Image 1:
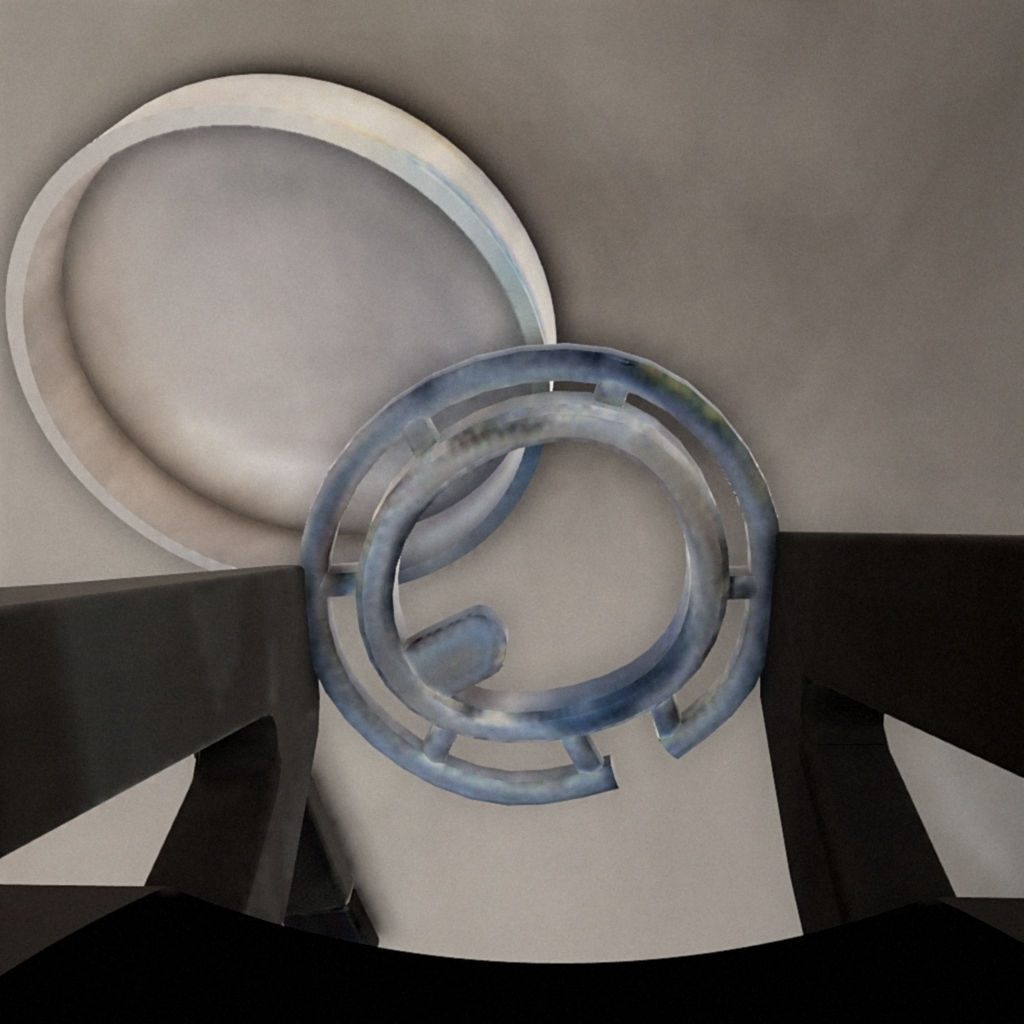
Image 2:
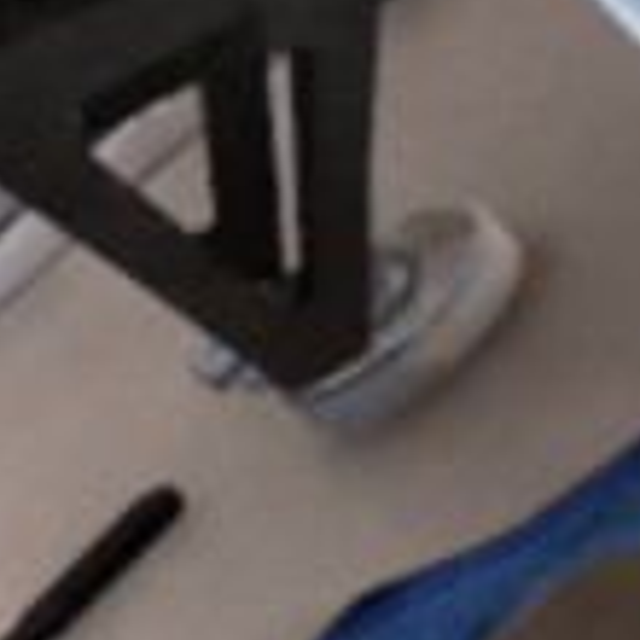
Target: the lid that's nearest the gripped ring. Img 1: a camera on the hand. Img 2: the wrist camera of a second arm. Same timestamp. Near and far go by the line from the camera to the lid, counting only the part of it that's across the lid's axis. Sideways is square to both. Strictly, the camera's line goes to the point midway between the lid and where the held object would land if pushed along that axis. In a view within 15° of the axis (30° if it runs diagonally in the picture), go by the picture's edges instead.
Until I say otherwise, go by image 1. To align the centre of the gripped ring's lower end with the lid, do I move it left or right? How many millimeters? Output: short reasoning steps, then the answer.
Leading end at (546, 584), lid at (276, 382)
Gap along the axis ≈ 13.1 mm
Pushed straight in, it lands at (561, 491)
Its miss has a component of 305.4 px right
Scale that way ≈ 11.46 px/mm
Offset = 305.4 / 11.46 = 26.6 mm
Answer: 26.6 mm left
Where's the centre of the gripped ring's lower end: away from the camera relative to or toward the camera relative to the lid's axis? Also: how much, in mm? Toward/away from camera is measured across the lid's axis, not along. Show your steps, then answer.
Image 1: leading end at (546, 584), lid at (276, 382)
Image 2: leading end at (309, 326), lid at (372, 301)
Let g be the gap along the axis, d the offset away from image 1's camera, and s the offset to the right in image 1
s ≈ 26.6 mm
In image 1 it looks 3.6 mm out along the axis: 0.58 g + 0.8 d - 0.18 s = 3.6
In image 2 it looks 3.7 mm out along the axis: 0.94 g + 0.12 d - 0.33 s = 3.7
Solving: g = 13.2 mm, d = 0.9 mm
Answer: 0.9 mm away
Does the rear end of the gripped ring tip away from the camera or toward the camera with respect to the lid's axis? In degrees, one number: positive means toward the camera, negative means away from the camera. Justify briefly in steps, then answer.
If it were straight, the gripped ring would be seen about 40° from end-on
It's seen about 26° from end-on
Its rear end leans 40 - 26 = 14° toward the camera, so its leading end points away from the camera
Answer: +14
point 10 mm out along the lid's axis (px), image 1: (240, 445)
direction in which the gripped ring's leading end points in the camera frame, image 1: [0.03, -0.38, 0.92]
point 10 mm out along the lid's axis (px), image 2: (332, 262)
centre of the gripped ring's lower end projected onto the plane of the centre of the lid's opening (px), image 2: (362, 379)
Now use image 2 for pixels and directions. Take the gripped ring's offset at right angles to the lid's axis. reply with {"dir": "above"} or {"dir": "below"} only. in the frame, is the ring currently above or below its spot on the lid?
{"dir": "below"}
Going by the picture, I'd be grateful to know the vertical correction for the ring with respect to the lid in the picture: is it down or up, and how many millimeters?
Up, 10.3 mm
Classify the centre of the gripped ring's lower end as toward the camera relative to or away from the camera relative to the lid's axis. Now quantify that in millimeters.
24.6 mm toward
